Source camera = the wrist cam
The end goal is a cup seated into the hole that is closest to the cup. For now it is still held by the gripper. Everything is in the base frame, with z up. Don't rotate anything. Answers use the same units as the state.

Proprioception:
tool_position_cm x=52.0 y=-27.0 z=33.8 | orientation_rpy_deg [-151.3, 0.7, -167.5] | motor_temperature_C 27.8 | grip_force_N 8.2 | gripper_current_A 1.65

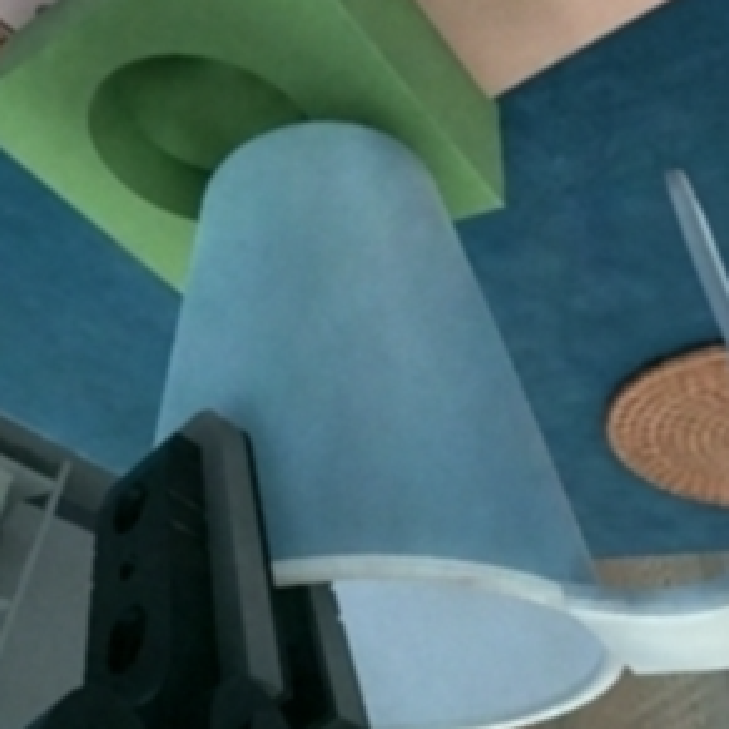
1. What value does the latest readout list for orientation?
[-151.3, 0.7, -167.5]
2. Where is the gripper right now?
x=52.0 y=-27.0 z=33.8
